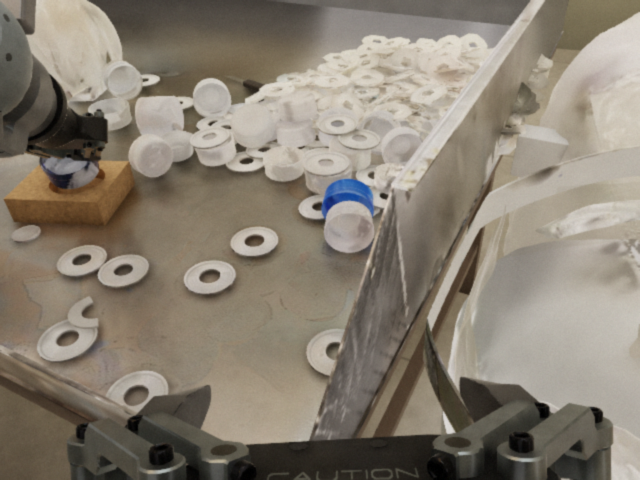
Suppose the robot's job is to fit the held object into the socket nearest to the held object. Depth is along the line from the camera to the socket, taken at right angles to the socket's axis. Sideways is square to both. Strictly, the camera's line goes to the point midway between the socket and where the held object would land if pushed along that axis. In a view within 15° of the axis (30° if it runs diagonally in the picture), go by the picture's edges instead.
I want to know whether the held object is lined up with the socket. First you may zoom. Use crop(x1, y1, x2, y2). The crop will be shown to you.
crop(30, 100, 150, 220)
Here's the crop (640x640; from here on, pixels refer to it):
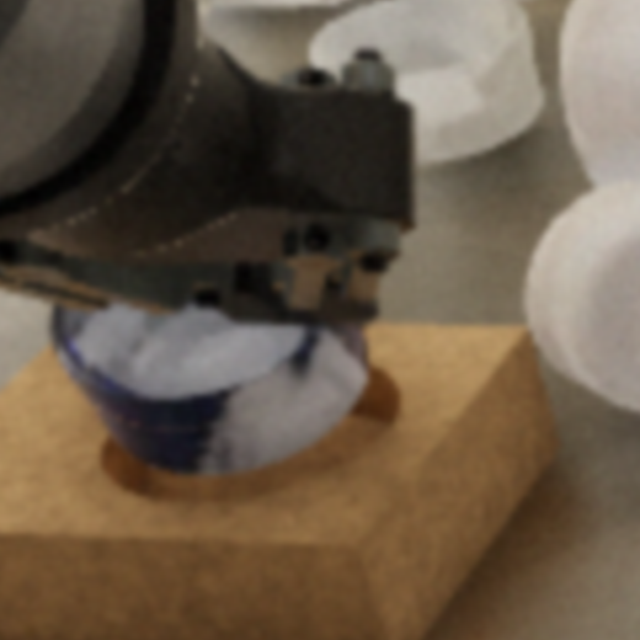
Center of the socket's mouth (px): (252, 425)
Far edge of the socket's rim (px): (231, 363)
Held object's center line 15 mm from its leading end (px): (216, 338)
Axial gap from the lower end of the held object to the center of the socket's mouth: 9.2 mm
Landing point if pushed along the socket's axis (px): (251, 419)
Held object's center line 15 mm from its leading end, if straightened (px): (219, 327)
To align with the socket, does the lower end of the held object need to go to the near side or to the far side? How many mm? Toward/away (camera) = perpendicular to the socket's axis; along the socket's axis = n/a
Hard to tell from this view: somewhere between 7.0 mm to the near side and 4.0 mm to the far side. I'd look again from closer, or from another side.
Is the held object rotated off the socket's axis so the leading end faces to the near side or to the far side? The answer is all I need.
Far side
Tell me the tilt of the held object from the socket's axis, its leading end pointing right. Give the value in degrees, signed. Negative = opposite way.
+5
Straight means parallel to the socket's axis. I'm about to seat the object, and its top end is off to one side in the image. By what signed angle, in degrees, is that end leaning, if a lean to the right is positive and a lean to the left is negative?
-5°
